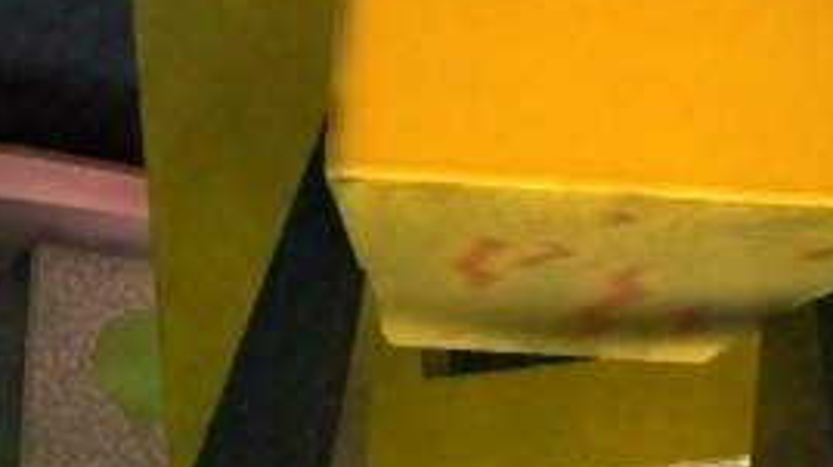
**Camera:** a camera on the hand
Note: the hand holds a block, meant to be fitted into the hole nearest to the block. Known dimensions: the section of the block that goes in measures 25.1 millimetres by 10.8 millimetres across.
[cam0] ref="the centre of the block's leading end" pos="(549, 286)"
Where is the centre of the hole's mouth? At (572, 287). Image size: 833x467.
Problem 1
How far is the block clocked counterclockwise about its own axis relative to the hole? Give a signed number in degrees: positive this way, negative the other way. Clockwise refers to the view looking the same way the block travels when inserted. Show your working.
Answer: Across its leading end, its midline runs from (390, 276) to (707, 296)
Matched to the hole, that would run from (390, 303) to (706, 269)
So it's rolled about 10° clockwise
So: -10
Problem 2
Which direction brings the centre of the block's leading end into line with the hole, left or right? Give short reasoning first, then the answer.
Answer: Leading end at (549, 286), hole at (572, 287)
Gap along the axis ≈ 11.7 mm
Pushed straight in, it lands at (559, 304)
Its miss has a component of 12.8 px left
Scale that way ≈ 11.74 px/mm
Offset = 12.8 / 11.74 = 1.1 mm
So: Right
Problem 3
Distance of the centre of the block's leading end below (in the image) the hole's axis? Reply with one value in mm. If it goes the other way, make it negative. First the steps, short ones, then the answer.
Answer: Leading end at (549, 286), hole at (572, 287)
Gap along the axis ≈ 11.7 mm
Pushed straight in, it lands at (559, 304)
Its miss has a component of 16.6 px toward the bottom of the picture
Scale that way ≈ 11.67 px/mm
Offset = 16.6 / 11.67 = 1.4 mm
So: 1.4
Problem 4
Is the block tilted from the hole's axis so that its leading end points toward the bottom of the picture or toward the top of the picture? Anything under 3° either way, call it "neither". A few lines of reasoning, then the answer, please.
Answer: Leading end at (549, 286)
50 mm back along its center line: (602, 175)
If it were straight, that would be at (480, 163)
The difference has a component of 12.3 px toward the bottom of the picture
At about 18.74 px/mm, that's 12.3 / 18.74 = 0.7 mm
Its rear end leans asin(0.7 / 50) = 1° that way, so its leading end points toward the top of the picture
So: neither
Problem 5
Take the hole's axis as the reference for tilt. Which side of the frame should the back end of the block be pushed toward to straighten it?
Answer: Left
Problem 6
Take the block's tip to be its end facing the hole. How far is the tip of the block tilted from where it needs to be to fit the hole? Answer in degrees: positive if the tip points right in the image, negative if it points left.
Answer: -7°
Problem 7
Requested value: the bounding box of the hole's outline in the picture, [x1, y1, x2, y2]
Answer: [408, 195, 739, 380]
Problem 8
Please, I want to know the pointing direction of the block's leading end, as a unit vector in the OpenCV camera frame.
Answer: [-0.05, 0.15, 0.99]
